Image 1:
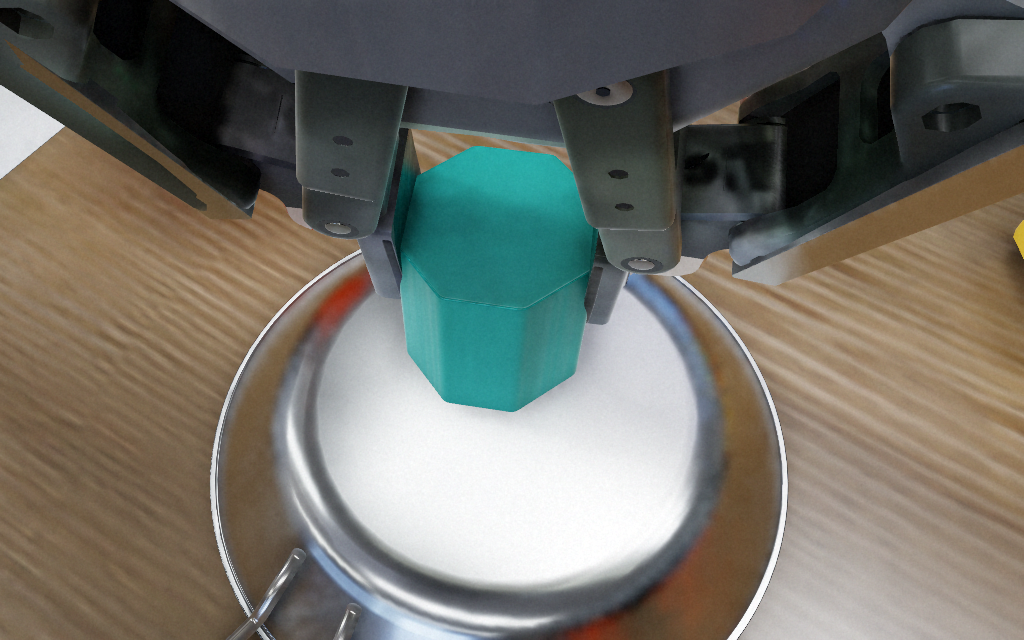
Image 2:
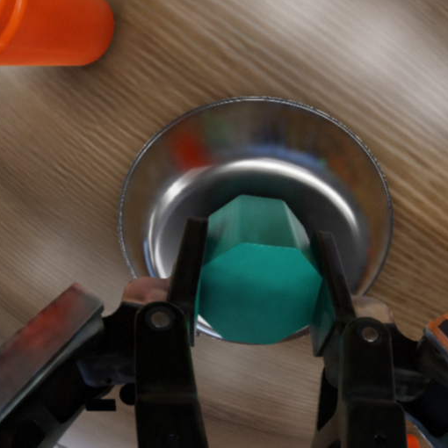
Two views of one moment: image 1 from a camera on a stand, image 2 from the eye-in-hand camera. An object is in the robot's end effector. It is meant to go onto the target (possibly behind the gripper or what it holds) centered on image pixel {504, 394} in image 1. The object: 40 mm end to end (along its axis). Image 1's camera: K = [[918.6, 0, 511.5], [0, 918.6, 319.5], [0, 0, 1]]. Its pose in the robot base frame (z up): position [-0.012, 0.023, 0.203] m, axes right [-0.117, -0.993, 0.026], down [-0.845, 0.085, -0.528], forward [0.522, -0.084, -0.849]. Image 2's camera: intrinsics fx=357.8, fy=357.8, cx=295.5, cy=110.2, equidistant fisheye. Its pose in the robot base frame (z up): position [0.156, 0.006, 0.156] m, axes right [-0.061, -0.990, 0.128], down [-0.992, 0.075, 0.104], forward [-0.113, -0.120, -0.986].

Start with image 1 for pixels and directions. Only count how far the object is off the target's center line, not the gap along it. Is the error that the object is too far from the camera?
Yes
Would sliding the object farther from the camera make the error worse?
Yes
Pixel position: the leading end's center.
(495, 334)
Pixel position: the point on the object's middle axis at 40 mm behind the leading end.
(501, 223)
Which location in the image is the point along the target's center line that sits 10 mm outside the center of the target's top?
(505, 372)
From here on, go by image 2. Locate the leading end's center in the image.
(254, 239)
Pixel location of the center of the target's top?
(258, 265)
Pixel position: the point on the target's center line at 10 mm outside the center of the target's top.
(259, 277)
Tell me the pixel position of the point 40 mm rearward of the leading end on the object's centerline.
(259, 298)
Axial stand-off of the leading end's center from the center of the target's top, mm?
3.0 mm
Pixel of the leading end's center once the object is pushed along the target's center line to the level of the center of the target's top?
(254, 236)
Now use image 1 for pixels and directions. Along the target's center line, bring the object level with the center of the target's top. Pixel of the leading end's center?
(495, 341)
